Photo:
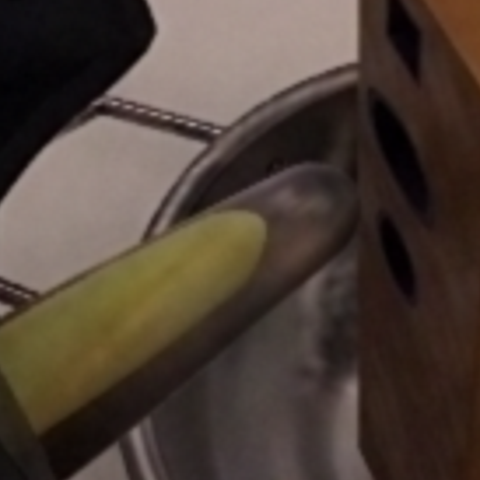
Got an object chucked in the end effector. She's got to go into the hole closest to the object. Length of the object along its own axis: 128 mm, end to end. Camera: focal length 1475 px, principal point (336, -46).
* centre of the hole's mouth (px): (400, 154)
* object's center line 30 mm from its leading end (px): (101, 344)
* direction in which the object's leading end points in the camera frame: [0.85, -0.53, 0.02]
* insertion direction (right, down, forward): [0.92, -0.27, 0.28]
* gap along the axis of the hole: 4.9 mm
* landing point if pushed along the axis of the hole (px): (400, 168)
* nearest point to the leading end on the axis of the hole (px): (355, 169)
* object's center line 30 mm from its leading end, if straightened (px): (64, 281)

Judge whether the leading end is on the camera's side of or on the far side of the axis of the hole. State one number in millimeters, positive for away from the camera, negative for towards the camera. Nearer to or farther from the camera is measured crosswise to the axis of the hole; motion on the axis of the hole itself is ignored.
1.6

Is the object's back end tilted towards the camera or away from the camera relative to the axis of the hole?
away

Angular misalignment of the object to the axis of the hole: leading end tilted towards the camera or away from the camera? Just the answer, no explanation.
towards

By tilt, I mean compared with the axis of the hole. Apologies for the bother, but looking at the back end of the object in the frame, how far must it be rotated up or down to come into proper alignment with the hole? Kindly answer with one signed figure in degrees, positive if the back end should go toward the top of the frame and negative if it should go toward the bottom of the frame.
+14°

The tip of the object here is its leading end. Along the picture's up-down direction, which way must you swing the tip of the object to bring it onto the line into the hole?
Downward
